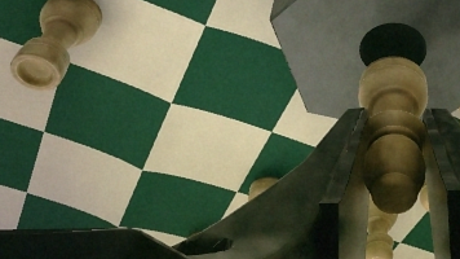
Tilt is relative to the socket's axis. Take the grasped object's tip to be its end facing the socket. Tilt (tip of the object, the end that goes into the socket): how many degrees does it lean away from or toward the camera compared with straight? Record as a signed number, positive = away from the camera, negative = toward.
9.6°
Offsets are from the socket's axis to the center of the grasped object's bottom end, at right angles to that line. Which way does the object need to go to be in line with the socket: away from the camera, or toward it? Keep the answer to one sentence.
It needs to go toward the camera.
